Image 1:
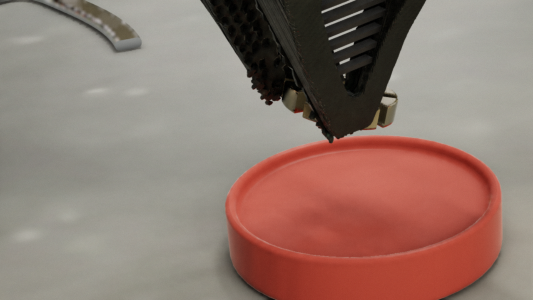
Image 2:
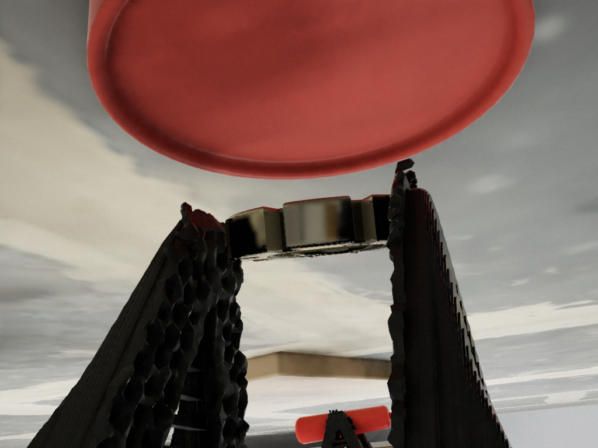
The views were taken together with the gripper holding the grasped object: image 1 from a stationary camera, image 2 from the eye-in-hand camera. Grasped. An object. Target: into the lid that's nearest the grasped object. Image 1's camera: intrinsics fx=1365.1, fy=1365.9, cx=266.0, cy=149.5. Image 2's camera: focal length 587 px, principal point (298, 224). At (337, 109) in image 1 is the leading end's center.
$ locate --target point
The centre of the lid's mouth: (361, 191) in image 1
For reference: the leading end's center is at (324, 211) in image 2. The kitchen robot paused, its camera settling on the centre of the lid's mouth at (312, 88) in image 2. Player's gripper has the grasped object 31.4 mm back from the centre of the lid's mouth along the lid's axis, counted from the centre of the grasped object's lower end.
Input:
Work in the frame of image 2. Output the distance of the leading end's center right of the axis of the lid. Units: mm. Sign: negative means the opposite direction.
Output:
-0.1

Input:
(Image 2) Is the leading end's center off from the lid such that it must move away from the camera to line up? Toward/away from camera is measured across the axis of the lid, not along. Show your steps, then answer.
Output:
Image 2: leading end at (324, 211), lid at (312, 88)
Image 1: leading end at (337, 109), lid at (361, 191)
Let g be the gap along the axis, d the offset away from image 2's camera, and s the offset to the right in image 2
s ≈ -0.1 mm
In image 2 it looks 22.5 mm out along the axis: 0.83 g + 0.56 d = 22.5
In image 1 it looks -6.0 mm across the axis (right is positive): 0.94 d - 0.34 s = -6.0
Solving: g = 31.4 mm, d = -6.4 mm
Answer: Yes

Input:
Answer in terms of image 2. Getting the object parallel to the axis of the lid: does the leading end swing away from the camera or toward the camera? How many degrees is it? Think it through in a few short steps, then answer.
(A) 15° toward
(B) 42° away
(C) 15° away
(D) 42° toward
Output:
If it were straight, the object would be seen about 68° from end-on
It's seen about 83° from end-on
Its back end leans 83 - 68 = 15° away from the camera, so its leading end points toward the camera
Answer: C

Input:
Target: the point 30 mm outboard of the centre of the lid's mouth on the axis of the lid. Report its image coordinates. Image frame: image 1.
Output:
(356, 109)

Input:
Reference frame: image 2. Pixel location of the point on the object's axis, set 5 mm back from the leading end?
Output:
(327, 238)

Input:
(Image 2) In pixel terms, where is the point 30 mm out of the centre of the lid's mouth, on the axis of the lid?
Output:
(325, 217)

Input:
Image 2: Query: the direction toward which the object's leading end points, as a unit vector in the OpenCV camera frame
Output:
[-0.09, -0.99, 0.11]

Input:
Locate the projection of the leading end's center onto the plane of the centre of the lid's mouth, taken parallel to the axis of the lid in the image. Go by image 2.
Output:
(309, 71)

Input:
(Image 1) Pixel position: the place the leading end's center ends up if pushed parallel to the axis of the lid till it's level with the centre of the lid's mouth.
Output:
(343, 195)
